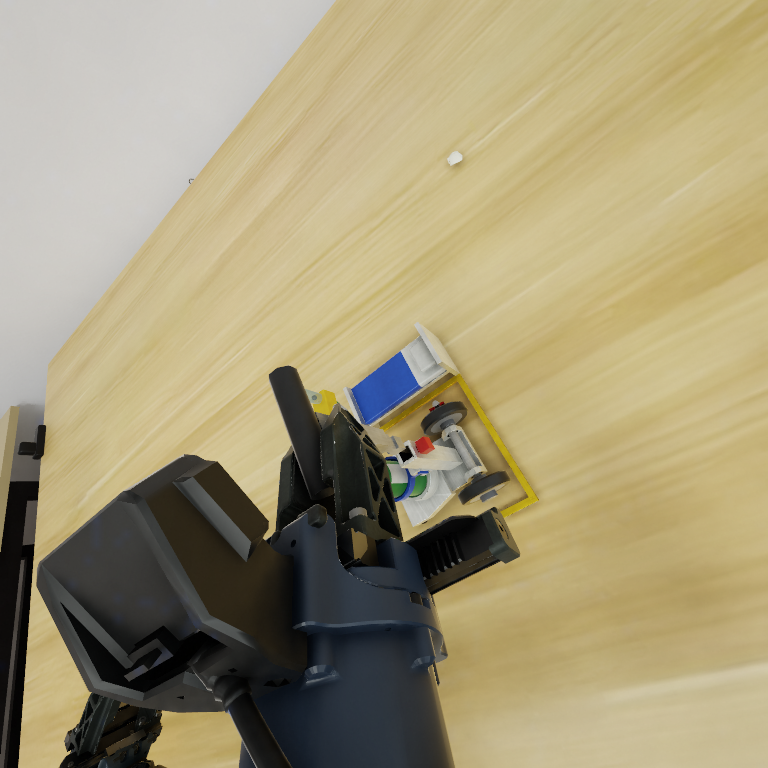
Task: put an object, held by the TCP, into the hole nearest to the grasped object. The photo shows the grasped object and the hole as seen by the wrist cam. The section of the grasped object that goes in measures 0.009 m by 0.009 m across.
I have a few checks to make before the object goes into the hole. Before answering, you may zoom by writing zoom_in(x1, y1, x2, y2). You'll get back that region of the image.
zoom_in(380, 400, 480, 500)
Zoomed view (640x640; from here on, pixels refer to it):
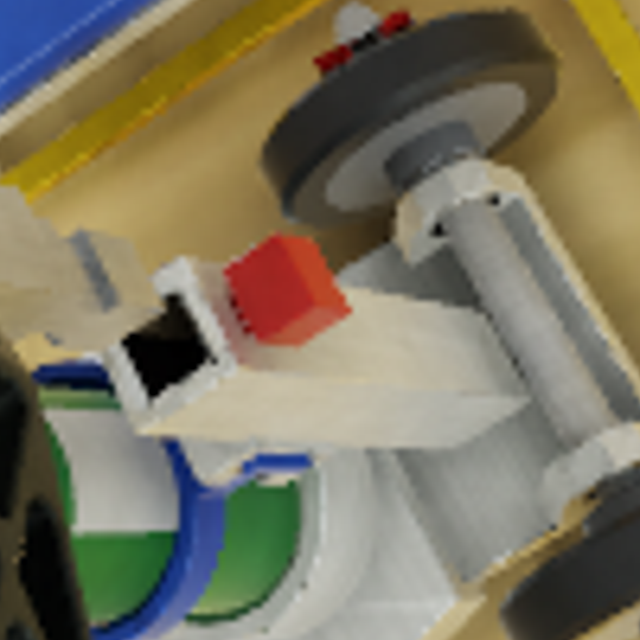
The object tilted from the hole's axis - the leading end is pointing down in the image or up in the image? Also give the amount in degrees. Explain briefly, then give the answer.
Leading end at (128, 298)
20 mm back along its center line: (45, 283)
If it were straight, that would be at (29, 284)
The difference has a component of 3.0 px up in the image
At about 10.19 px/mm, that's 3.0 / 10.19 = 0.3 mm
Its back end leans asin(0.3 / 20) = 1° that way, so its leading end points down in the image
So: Down, 1°
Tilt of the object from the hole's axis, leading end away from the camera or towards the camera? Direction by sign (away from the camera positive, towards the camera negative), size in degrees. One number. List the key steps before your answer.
If it were straight, the object would be seen about 30° from end-on
It's seen about 25° from end-on
Its back end leans 30 - 25 = 5° towards the camera, so its leading end points away from the camera
So: 5
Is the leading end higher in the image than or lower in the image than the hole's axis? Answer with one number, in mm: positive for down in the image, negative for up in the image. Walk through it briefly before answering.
Leading end at (128, 298), hole at (157, 344)
Gap along the axis ≈ 17.3 mm
Pushed straight in, it lands at (203, 309)
Its miss has a component of 40.5 px up in the image
Scale that way ≈ 8.93 px/mm
Offset = 40.5 / 8.93 = 4.5 mm
So: -4.5
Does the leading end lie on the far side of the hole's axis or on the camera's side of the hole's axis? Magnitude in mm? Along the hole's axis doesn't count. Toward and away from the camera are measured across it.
Camera's side, 5.4 mm
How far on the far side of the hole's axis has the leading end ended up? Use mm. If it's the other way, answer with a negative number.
-5.4
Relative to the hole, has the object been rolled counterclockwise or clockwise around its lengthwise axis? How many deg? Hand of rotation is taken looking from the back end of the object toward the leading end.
0°
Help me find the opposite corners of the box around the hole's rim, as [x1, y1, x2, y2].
[105, 282, 212, 407]
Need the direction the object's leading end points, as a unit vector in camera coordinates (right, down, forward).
[0.45, 0.23, 0.86]
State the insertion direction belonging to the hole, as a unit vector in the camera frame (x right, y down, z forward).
[0.53, 0.22, 0.82]
